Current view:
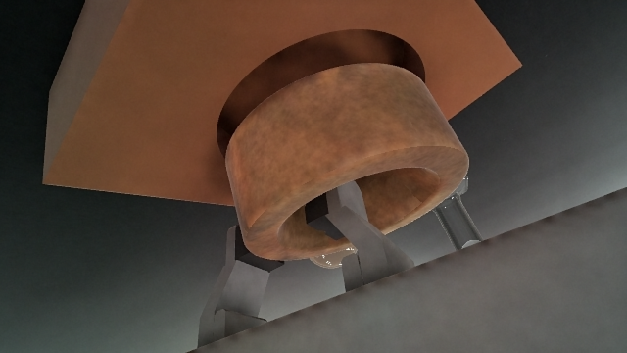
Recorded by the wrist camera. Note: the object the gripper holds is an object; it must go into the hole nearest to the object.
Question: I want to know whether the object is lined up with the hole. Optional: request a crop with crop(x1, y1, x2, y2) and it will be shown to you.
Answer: crop(100, 0, 450, 350)
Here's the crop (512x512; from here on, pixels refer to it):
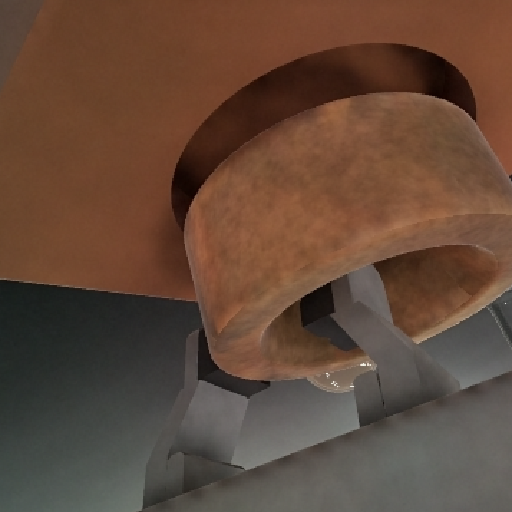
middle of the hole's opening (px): [329, 180]
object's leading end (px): [335, 207]
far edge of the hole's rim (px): [357, 247]
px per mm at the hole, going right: 3.9
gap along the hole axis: 6 mm
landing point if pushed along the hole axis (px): [329, 190]

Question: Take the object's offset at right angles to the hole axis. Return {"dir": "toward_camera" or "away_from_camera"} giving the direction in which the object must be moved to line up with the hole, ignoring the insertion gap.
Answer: {"dir": "toward_camera"}

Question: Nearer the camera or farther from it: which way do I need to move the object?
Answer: Nearer the camera.

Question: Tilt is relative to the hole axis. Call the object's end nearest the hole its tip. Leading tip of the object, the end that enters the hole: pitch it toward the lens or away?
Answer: Away

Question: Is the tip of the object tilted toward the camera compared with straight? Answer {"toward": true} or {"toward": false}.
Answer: {"toward": true}
